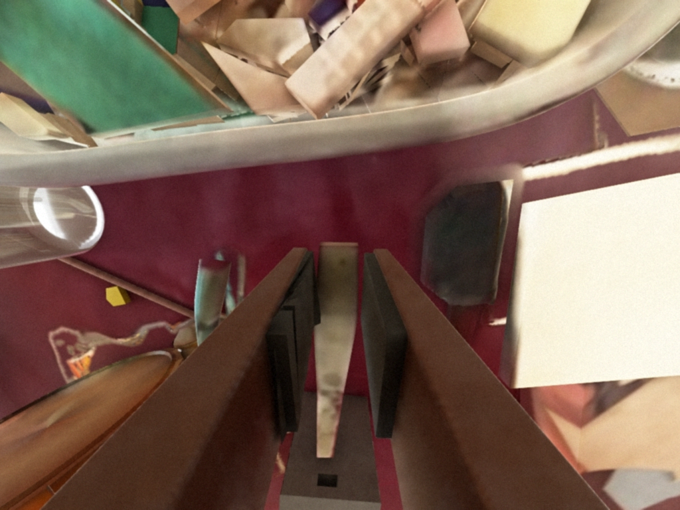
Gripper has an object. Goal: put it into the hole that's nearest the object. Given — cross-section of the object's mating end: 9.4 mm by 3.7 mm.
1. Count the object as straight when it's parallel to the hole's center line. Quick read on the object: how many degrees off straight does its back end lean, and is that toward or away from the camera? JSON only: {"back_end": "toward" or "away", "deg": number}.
{"back_end": "toward", "deg": 8.2}
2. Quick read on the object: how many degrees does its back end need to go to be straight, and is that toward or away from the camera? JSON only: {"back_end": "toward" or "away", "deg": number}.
{"back_end": "away", "deg": 8.2}
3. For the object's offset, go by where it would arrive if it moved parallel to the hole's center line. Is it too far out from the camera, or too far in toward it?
Too far out from the camera, 2.6 mm.
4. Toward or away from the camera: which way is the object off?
Away from the camera
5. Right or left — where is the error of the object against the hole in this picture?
Left
